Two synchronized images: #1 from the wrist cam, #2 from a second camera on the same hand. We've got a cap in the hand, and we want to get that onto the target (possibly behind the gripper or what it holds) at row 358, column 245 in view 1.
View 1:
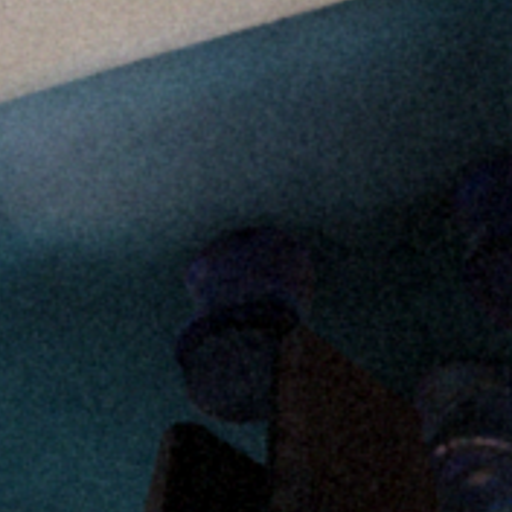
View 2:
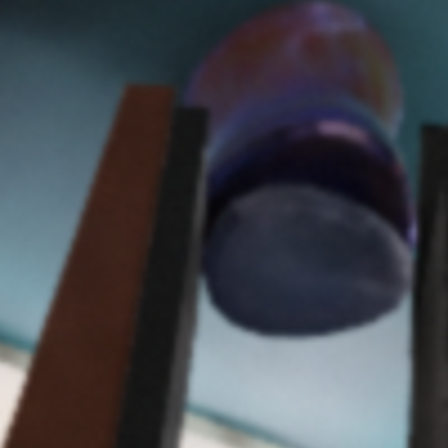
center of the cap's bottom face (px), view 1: (244, 377)
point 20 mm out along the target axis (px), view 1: (237, 450)
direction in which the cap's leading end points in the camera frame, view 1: [0.01, -0.38, 0.92]
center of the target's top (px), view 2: (306, 223)
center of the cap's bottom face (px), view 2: (304, 260)
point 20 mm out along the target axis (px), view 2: (316, 389)
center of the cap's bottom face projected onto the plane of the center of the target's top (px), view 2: (302, 225)
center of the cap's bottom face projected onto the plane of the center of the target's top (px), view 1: (246, 357)

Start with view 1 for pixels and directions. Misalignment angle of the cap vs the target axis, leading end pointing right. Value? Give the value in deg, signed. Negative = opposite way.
0

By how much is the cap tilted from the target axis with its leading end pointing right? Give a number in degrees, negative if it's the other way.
0

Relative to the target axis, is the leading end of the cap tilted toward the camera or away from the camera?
away

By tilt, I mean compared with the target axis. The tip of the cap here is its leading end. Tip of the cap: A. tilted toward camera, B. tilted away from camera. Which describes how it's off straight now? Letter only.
B
